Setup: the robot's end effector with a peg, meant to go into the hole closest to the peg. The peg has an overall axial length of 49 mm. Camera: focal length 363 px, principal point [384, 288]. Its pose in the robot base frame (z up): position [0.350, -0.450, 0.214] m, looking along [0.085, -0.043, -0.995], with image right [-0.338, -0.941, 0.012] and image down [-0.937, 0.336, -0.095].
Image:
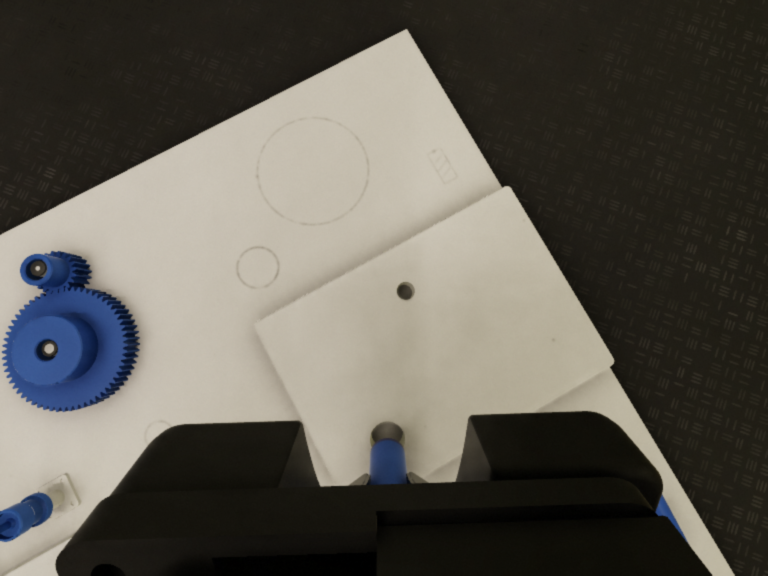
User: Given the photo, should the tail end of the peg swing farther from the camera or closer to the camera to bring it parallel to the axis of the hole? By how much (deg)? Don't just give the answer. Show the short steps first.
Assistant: If it were straight, the peg would be seen about 19° from end-on
It's seen about 33° from end-on
Its tail end leans 33 - 19 = 14° farther from the camera, so its leading end points closer to the camera
Answer: 14° closer
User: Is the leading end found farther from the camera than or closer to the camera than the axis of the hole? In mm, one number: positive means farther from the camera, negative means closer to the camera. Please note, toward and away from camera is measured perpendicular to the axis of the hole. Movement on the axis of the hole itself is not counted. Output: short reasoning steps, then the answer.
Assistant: Leading end at [387, 453], hole at [387, 439]
Gap along the axis ≈ 9.0 mm
Pushed straight in, it lands at [387, 447]
Its miss has a component of 7.5 px farther from the camera
Scale that way ≈ 2.13 px/mm
Offset = 7.5 / 2.13 = 3.5 mm
Answer: 3.5
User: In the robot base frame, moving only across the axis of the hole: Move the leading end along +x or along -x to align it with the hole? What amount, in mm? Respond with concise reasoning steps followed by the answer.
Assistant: Move right ≈ 0.4 mm, along [-0.28, -0.96, 0.00]
Move farther from the camera ≈ -3.5 mm, along [-0.96, 0.28, 0.00]
x: 0.4 × -0.28 + -3.5 × -0.96 = 3.2 mm
Answer: 3.2 mm +x
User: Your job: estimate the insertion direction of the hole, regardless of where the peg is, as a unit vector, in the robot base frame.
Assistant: [0.00, 0.00, -1.00]
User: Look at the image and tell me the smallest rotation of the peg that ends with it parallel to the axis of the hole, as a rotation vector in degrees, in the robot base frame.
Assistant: [5, 13, 0]
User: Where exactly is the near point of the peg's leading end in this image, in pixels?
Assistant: [386, 437]
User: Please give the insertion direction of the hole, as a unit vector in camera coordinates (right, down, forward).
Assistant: [-0.01, 0.09, 1.00]
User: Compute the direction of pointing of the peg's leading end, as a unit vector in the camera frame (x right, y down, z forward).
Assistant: [0.00, -0.14, 0.99]
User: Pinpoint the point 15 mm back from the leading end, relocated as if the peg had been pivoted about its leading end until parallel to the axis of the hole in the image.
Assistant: [388, 466]
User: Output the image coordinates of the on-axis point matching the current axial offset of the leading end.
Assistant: [387, 445]
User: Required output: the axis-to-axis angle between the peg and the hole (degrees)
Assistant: 13
